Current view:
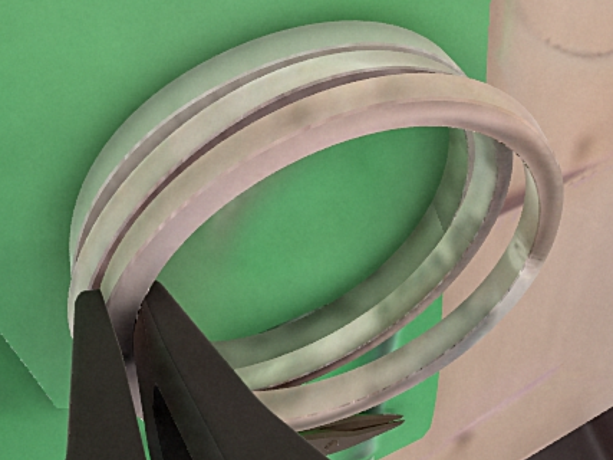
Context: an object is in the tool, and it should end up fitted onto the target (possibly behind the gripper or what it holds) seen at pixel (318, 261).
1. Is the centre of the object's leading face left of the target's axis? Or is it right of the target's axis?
Right
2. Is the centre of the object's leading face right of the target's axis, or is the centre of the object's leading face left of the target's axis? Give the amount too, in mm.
3.4 mm right
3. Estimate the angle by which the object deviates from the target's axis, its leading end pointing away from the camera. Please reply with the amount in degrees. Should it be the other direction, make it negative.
0
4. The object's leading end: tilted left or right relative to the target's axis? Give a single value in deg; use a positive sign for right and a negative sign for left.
5
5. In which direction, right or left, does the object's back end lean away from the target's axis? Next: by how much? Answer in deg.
5° left
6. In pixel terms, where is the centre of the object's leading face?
(343, 266)
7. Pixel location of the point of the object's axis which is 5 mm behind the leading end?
(354, 288)
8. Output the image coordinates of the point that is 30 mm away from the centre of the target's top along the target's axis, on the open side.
(403, 400)
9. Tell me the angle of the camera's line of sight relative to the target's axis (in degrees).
56
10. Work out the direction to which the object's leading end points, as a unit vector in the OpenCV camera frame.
[-0.37, -0.60, 0.70]
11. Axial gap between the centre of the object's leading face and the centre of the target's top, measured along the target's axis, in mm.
3.6 mm
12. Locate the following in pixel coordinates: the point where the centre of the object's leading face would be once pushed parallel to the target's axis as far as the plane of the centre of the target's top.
(334, 252)
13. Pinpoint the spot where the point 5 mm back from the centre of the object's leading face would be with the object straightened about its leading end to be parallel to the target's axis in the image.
(356, 287)
